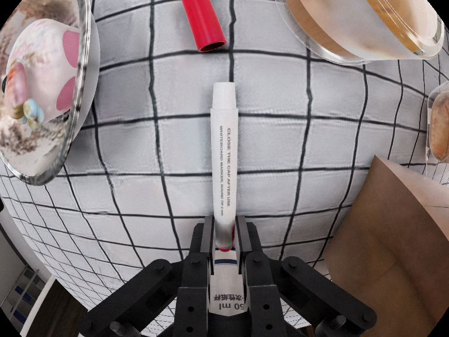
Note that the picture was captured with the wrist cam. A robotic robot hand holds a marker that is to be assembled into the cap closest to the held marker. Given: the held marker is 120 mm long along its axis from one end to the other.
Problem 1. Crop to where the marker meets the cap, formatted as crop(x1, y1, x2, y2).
crop(150, 30, 310, 190)
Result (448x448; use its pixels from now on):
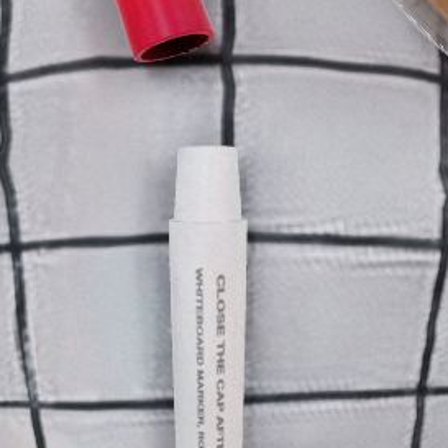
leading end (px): [207, 147]
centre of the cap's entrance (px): [174, 47]
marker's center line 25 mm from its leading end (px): [208, 274]
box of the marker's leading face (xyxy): [177, 145, 237, 148]
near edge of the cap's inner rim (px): [171, 38]
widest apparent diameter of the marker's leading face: 59 px
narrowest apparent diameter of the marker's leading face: 3 px
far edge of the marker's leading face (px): [207, 148]
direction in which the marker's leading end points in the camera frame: [0.00, -0.91, -0.41]
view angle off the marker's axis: 87.2°
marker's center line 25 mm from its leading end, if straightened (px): [245, 268]
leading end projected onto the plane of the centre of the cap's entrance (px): [173, 46]
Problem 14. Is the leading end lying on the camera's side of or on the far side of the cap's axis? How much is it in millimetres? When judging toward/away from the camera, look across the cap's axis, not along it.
0.3 mm to the camera's side
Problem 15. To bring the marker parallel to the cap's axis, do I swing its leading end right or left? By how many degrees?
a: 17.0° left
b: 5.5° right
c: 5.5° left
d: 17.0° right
a
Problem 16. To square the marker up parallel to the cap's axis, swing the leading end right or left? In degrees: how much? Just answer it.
17.0° left
